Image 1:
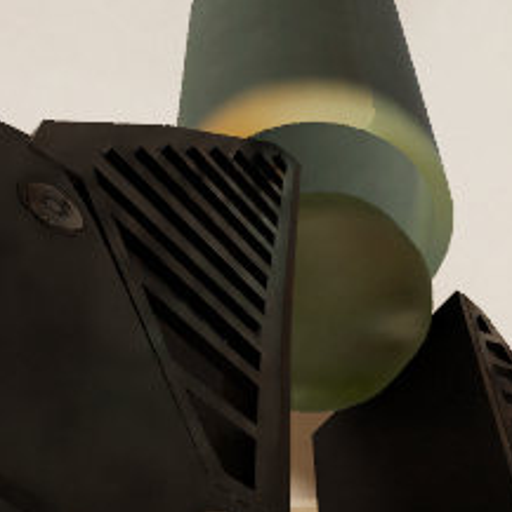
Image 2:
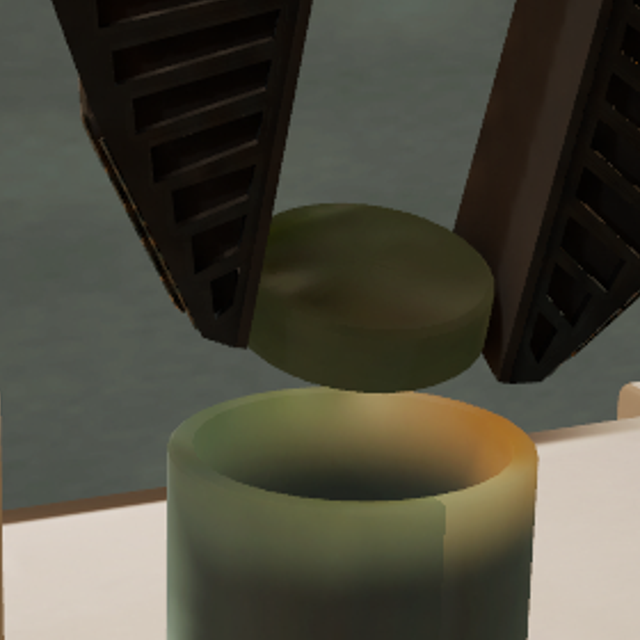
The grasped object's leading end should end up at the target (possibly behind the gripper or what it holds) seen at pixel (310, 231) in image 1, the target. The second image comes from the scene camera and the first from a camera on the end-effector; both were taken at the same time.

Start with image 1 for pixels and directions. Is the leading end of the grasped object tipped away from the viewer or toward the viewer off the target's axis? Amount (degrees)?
14 degrees away
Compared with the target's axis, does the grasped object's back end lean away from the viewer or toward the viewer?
Toward
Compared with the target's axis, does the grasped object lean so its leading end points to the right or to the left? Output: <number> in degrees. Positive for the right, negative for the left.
-10
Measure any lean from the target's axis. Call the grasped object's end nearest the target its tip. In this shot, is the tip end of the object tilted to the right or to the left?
It's tilted to the left.
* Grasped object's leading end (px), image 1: [315, 291]
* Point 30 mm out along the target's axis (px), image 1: [324, 389]
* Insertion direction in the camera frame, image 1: [-0.07, -0.53, 0.84]
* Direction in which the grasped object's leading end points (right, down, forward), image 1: [-0.23, -0.30, 0.93]
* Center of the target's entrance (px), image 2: [354, 442]
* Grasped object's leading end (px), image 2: [358, 322]
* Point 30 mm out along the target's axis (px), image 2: [364, 154]
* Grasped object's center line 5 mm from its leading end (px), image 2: [364, 279]
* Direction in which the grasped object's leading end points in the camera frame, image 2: [-0.15, 0.86, 0.49]
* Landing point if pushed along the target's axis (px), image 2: [353, 441]
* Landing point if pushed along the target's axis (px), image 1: [310, 232]
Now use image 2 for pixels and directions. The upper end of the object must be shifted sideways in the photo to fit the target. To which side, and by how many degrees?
Left, 5°
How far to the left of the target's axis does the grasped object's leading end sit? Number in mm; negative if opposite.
0
